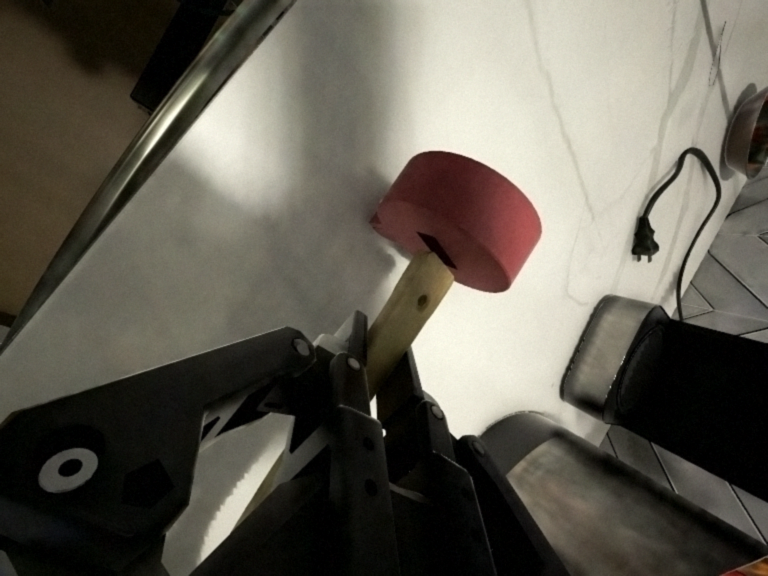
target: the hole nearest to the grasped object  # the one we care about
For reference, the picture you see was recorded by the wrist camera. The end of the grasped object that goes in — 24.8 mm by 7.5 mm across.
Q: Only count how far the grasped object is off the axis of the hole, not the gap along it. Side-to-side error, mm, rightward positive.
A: 3.1 mm
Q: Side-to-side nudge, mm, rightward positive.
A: -3.1 mm
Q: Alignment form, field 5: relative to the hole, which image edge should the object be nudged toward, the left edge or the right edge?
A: Left edge
